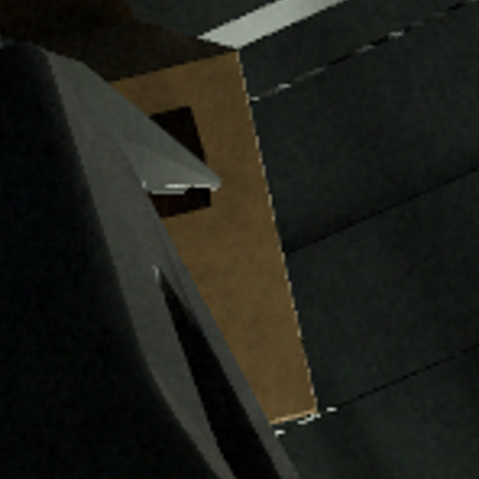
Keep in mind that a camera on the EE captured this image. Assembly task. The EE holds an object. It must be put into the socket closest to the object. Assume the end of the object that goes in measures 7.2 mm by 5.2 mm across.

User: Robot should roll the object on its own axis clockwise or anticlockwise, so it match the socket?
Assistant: anticlockwise

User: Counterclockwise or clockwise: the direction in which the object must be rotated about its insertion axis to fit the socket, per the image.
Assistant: counterclockwise

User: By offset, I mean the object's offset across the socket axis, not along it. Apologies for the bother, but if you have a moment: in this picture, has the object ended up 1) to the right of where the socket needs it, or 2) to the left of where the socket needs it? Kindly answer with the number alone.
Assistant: 1

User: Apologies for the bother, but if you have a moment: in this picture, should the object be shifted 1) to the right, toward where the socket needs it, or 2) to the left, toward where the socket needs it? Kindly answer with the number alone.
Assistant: 2

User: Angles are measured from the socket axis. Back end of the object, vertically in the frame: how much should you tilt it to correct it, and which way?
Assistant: 11°, down

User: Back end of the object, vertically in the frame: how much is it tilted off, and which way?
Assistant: 11°, up

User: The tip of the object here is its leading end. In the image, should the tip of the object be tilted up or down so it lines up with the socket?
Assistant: up

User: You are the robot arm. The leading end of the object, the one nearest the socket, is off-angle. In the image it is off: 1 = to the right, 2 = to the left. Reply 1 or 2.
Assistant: 1

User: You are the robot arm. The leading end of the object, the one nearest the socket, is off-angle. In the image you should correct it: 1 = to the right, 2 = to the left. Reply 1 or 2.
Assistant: 2

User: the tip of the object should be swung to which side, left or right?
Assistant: left
